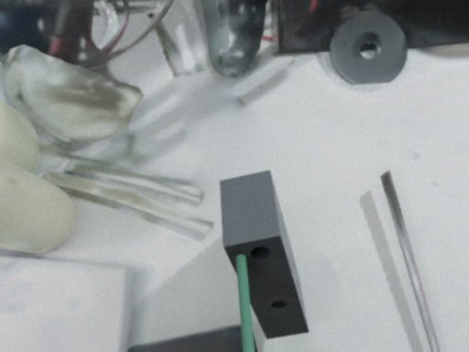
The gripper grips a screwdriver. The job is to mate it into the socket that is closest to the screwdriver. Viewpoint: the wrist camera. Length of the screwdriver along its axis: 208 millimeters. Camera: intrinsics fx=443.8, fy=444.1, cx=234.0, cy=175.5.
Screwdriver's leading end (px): (241, 257)
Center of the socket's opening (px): (260, 253)
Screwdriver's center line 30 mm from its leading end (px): (246, 320)
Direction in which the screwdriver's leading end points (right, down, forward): [-0.06, -0.73, 0.68]
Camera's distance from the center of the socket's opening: 20.4 cm
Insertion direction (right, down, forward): [-0.06, -0.72, 0.69]
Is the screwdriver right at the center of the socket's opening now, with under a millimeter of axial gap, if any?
Yes
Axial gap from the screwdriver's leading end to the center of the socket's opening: 0.6 mm
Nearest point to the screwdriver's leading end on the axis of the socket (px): (260, 254)
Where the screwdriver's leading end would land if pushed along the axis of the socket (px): (240, 256)
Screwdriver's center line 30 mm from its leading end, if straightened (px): (246, 319)
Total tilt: 1°
